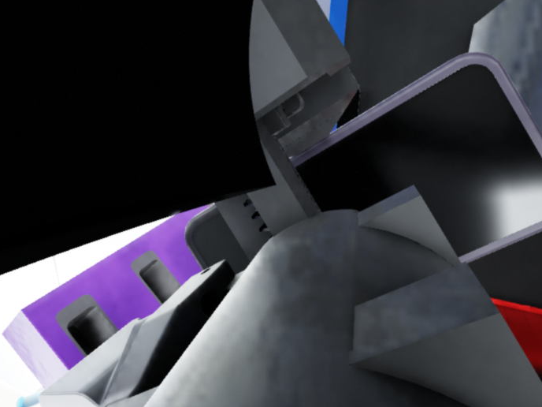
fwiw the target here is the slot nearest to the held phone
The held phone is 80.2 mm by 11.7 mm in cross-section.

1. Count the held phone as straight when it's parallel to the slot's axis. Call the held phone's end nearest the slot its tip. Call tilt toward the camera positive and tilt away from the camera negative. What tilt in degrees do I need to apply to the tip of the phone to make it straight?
-15.0°
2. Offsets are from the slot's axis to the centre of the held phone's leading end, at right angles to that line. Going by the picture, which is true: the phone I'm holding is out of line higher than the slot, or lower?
higher
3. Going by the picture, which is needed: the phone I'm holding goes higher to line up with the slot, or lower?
lower
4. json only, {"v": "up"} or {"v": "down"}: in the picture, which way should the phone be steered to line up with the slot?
{"v": "down"}
